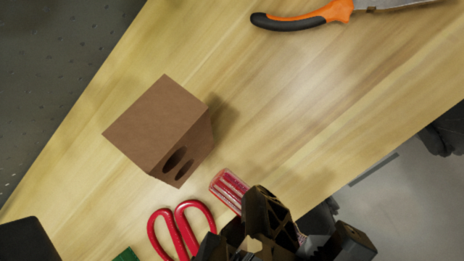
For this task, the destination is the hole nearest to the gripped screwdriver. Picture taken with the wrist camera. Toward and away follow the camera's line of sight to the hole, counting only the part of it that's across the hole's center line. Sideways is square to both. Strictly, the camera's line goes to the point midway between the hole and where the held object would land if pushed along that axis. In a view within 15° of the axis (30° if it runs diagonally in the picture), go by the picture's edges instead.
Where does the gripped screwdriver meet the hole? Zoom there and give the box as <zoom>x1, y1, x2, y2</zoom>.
<zoom>140, 100, 270, 230</zoom>
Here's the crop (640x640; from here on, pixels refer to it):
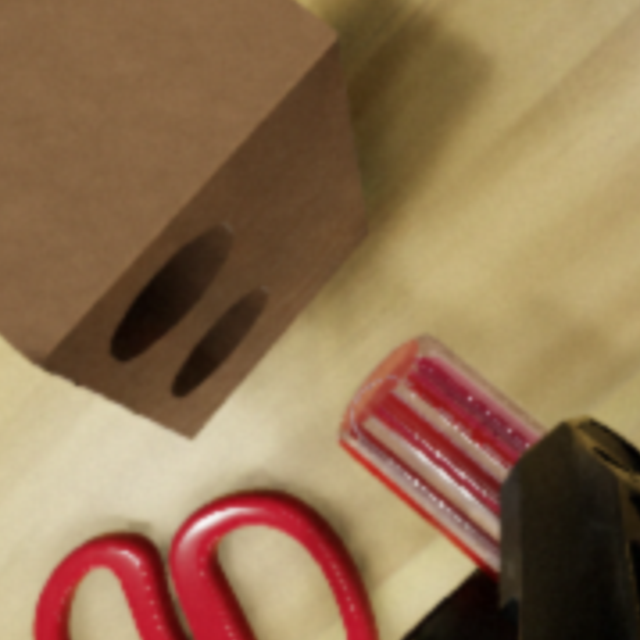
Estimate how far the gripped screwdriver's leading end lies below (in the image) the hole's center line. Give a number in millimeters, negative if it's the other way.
-8.8
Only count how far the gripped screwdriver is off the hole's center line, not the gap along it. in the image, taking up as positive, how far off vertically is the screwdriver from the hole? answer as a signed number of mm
+8.8 mm
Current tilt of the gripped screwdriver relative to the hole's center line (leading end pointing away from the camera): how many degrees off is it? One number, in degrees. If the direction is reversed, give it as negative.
7
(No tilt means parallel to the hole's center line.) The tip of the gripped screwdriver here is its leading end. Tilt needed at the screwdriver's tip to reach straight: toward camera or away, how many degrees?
Toward, 7°
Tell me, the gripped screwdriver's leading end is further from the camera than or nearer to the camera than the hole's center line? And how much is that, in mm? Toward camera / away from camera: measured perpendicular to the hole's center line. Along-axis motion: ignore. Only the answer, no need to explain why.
Further, 3.9 mm
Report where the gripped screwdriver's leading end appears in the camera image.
x=376, y=382
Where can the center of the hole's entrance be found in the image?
x=174, y=292
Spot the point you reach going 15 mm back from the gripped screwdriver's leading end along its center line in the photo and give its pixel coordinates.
x=452, y=445
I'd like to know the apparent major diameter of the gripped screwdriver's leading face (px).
140 px
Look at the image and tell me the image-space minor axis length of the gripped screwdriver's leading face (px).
32 px
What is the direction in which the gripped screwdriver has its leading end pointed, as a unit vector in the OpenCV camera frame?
[-0.77, -0.56, 0.30]
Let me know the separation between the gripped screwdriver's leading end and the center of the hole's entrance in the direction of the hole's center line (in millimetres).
32.3 mm
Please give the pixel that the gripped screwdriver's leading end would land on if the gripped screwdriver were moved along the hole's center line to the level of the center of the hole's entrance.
x=218, y=252
